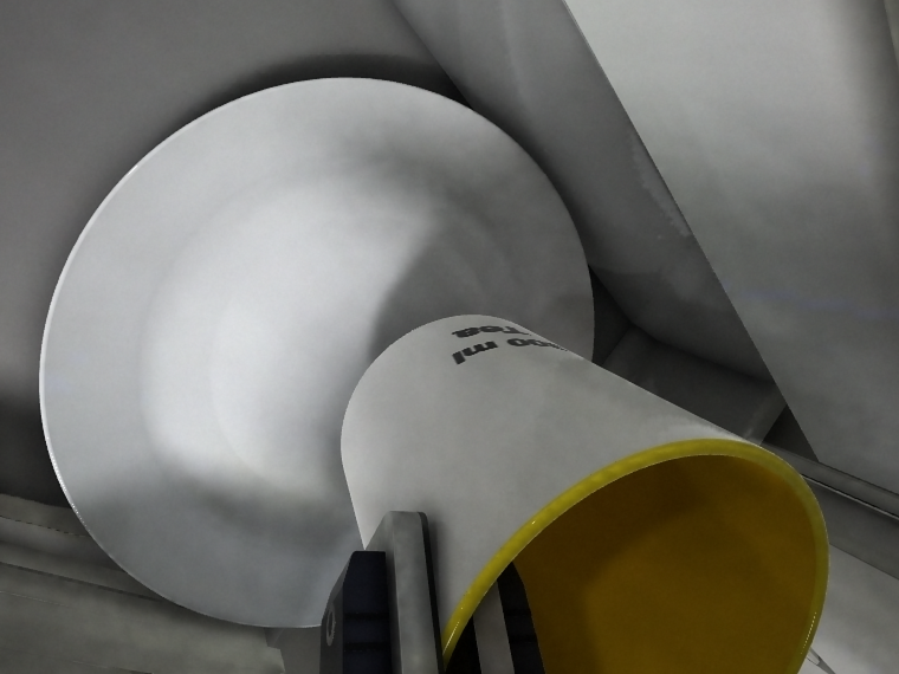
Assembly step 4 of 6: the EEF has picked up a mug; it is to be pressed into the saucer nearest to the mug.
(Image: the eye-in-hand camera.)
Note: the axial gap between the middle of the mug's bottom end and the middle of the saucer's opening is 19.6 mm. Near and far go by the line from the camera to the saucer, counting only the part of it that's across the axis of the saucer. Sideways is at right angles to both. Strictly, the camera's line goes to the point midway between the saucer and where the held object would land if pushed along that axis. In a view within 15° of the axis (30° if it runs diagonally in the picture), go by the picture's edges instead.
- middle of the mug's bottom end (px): (460, 429)
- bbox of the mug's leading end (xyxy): [341, 314, 563, 533]
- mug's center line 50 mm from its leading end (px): (529, 513)
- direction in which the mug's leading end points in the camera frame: [-0.33, -0.25, 0.91]
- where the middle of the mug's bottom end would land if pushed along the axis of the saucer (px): (434, 409)
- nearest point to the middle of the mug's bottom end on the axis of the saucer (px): (411, 396)

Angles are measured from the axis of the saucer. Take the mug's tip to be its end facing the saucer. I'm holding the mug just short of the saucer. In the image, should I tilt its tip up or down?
Down

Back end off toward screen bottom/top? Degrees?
Toward screen bottom, 7°

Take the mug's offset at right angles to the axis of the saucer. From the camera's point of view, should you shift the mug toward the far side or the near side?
The near side

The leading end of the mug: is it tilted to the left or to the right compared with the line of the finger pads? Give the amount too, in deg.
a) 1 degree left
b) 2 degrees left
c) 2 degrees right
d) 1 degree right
b

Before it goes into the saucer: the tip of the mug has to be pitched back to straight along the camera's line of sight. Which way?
Toward the lens

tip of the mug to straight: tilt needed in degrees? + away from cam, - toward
-6°
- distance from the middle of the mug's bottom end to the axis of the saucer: 23.3 mm
